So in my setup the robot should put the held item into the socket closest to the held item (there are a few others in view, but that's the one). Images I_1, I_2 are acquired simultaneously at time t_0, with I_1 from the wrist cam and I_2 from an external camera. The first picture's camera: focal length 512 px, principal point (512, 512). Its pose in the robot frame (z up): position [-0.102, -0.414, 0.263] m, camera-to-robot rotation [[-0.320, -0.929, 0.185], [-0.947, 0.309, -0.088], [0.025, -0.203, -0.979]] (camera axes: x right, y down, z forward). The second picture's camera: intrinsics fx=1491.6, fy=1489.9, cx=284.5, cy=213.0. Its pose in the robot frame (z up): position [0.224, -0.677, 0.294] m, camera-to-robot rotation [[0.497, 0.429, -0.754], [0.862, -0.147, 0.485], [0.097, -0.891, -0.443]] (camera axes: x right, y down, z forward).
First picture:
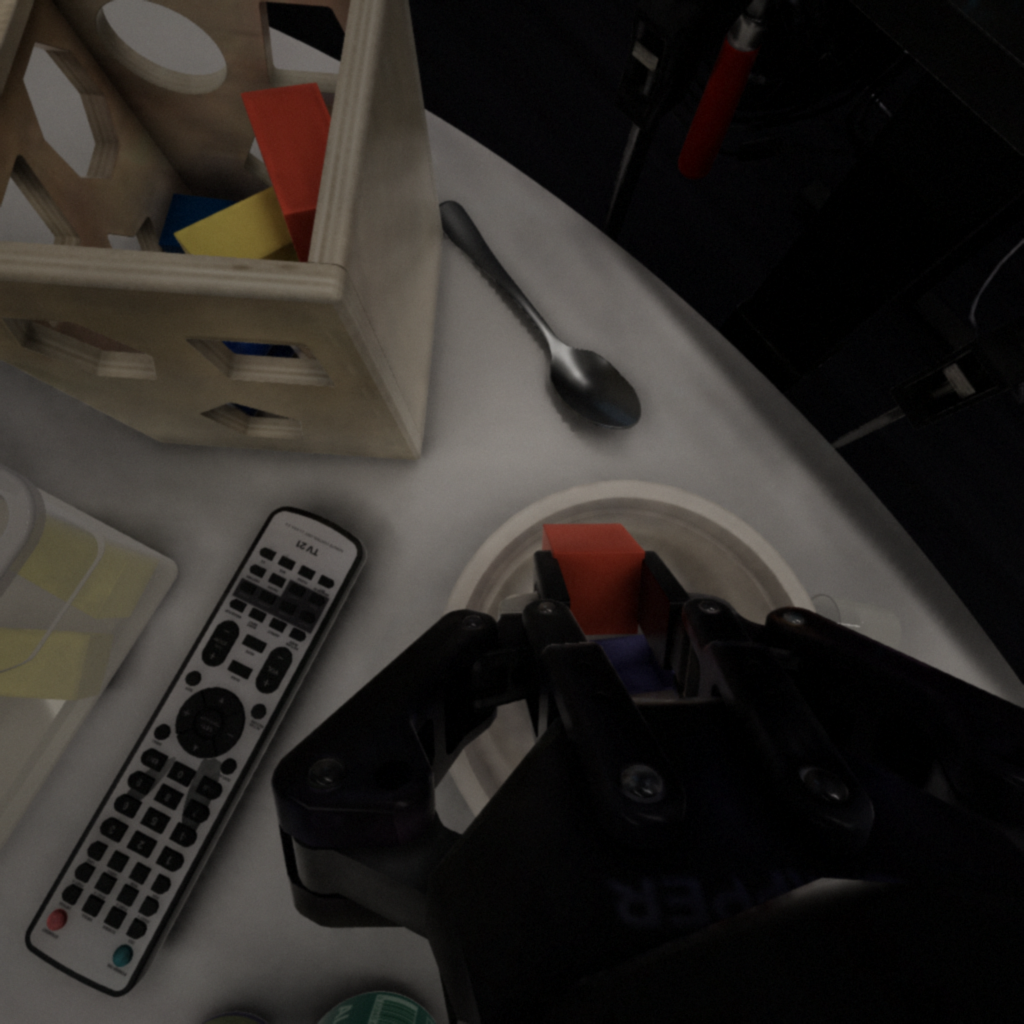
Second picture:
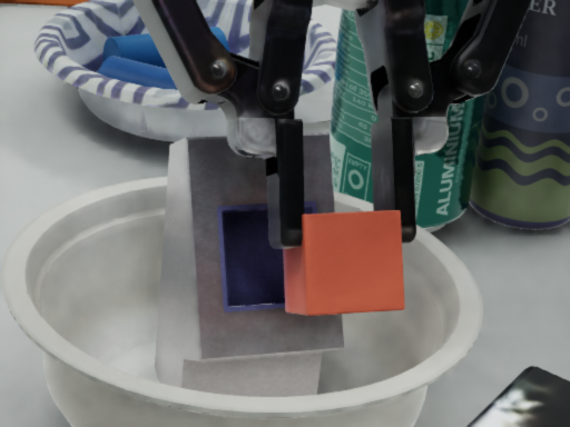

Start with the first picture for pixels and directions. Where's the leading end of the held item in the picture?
(585, 614)
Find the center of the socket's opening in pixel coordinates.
(624, 663)
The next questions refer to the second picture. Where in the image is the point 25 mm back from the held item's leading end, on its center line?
(351, 264)
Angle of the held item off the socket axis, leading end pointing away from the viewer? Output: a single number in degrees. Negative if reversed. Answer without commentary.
5
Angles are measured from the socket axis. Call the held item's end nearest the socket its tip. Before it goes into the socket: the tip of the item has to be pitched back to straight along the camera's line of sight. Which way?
Toward the lens
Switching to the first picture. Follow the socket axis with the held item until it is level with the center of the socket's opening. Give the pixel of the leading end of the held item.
(587, 661)
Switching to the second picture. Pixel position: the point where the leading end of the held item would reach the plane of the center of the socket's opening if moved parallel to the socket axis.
(309, 264)
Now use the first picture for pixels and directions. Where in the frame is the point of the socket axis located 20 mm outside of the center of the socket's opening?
(623, 615)
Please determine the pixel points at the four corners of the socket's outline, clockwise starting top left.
(574, 644), (650, 635), (681, 685), (592, 695)
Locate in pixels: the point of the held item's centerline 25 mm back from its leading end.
(589, 548)
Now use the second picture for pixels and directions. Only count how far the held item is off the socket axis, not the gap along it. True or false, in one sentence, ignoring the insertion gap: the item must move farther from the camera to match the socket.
False, it must not move farther from the camera.
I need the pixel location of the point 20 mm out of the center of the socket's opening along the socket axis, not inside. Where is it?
(289, 253)
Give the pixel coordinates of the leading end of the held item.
(329, 262)
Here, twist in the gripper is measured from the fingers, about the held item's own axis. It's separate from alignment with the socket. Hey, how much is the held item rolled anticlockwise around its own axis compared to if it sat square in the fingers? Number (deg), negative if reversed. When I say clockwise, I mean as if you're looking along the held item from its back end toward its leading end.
1
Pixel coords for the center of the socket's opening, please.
(270, 255)
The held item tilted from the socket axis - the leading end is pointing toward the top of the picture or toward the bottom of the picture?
up
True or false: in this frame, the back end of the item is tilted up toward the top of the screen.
False
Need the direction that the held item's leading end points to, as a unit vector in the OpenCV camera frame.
[-0.22, 0.01, 0.98]
